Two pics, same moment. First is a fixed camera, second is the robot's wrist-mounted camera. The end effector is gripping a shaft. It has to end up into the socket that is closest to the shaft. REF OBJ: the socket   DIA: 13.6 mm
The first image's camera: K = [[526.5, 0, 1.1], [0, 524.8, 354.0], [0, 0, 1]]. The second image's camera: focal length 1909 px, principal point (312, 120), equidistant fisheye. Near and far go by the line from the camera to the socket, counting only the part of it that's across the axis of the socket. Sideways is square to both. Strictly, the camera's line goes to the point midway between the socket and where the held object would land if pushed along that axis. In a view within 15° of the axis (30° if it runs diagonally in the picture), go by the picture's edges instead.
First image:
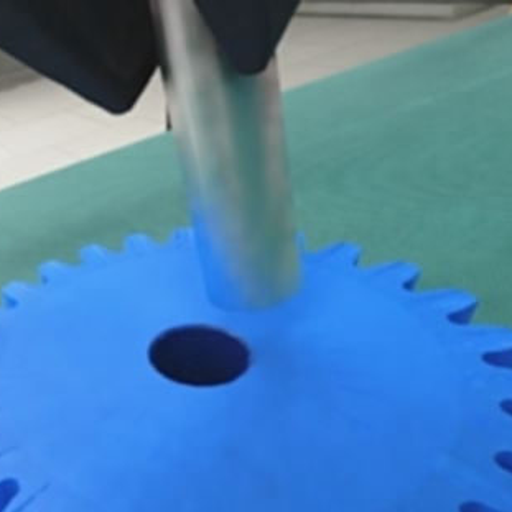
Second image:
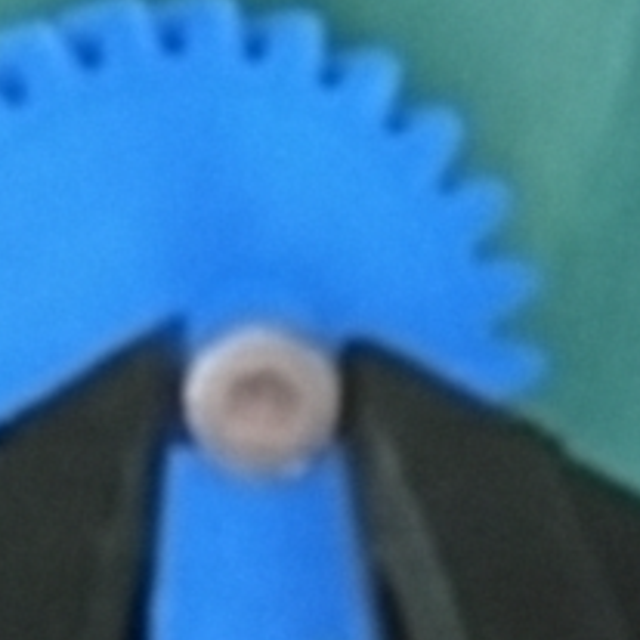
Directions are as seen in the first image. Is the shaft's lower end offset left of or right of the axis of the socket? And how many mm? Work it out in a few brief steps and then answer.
Leading end at (254, 291), socket at (199, 352)
Gap along the axis ≈ 8.4 mm
Pushed straight in, it lands at (247, 339)
Its miss has a component of 47.3 px right
Scale that way ≈ 7.32 px/mm
Offset = 47.3 / 7.32 = 6.5 mm
So: Right, 6.5 mm

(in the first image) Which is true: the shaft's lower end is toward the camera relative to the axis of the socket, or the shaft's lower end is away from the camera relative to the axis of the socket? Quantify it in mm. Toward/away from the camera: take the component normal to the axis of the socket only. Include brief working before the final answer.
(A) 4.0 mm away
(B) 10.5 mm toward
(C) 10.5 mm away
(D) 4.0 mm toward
The first image: leading end at (254, 291), socket at (199, 352)
The second image: leading end at (247, 322), socket at (192, 379)
Let g be the gap along the axis, d the offset away from the first image's camera, and s the offset to the right in the first image
s ≈ 6.5 mm
In the first image it looks 8.8 mm out along the axis: 0.77 g + 0.64 d - 0.03 s = 8.8
In the second image it looks 2.3 mm out along the axis: 0.28 g - 0.82 d + 0.5 s = 2.3
Solving: g = 8.3 mm, d = 4.0 mm
So: A

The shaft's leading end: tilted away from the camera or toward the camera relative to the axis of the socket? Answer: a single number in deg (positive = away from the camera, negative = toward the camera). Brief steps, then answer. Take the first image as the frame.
If it were straight, the shaft would be seen about 57° from end-on
It's seen about 63° from end-on
Its back end leans 63 - 57 = 6° away from the camera, so its leading end points toward the camera
So: -6

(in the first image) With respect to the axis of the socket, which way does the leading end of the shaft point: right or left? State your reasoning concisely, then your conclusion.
Leading end at (254, 291)
30 mm back along its center line: (215, 60)
If it were straight, that would be at (285, 49)
The difference has a component of 70.1 px left
At about 10.18 px/mm, that's 70.1 / 10.18 = 6.9 mm
Its back end leans asin(6.9 / 30) = 13° that way, so its leading end points right
So: Right
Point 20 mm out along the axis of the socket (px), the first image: (206, 229)
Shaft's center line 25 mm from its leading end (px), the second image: (255, 357)
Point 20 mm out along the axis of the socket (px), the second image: (246, 406)
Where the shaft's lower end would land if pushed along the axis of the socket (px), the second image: (225, 314)

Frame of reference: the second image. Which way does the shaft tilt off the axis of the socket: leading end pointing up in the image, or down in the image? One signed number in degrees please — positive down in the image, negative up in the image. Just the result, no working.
-7

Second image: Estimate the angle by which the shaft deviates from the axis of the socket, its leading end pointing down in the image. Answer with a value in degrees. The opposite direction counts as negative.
-7
